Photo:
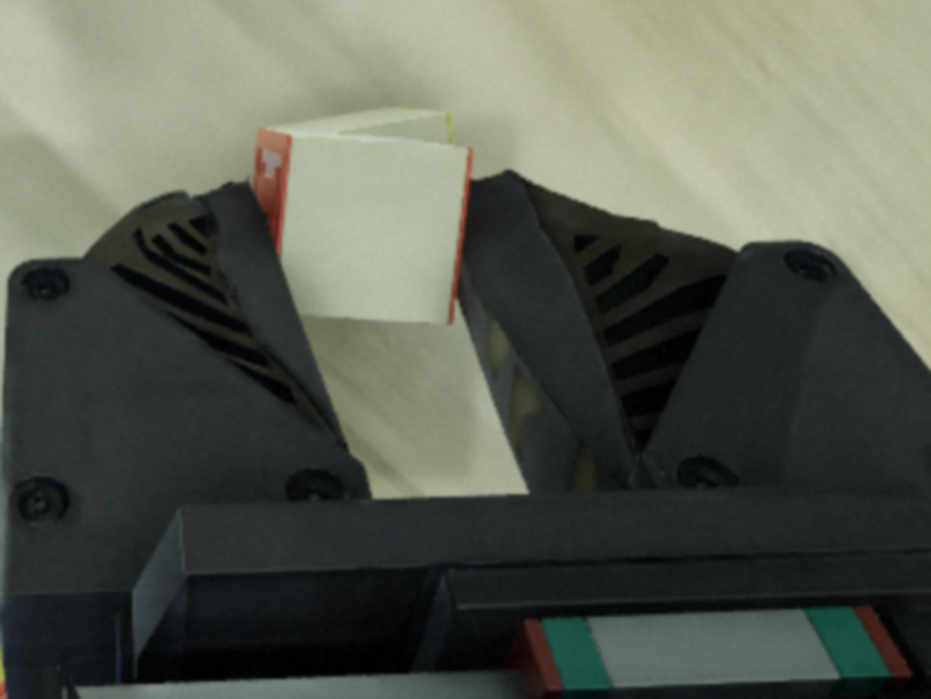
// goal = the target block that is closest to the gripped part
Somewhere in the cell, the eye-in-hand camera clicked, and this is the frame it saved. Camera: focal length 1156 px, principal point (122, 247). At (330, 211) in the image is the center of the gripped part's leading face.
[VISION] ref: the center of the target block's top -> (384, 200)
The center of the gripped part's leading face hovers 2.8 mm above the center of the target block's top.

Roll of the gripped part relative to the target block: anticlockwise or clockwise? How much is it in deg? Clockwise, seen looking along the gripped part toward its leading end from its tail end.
13° clockwise

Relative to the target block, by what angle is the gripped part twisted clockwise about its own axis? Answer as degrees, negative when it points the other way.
13

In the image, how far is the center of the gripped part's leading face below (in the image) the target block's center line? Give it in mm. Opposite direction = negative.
5.1

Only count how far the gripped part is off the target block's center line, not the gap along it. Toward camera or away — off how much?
10.4 mm toward the camera.

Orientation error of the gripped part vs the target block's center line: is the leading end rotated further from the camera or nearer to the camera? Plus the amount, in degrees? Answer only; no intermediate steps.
6° further

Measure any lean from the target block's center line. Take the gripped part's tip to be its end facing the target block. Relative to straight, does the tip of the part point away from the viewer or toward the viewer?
away

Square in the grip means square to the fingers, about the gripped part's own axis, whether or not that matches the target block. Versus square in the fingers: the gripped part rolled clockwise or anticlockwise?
Clockwise
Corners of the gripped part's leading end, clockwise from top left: (257, 127), (418, 139), (401, 293), (242, 282)
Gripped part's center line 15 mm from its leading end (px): (350, 221)
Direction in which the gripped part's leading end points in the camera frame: [-0.05, -0.14, 0.99]
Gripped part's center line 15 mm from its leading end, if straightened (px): (359, 222)
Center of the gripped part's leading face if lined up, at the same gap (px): (389, 202)
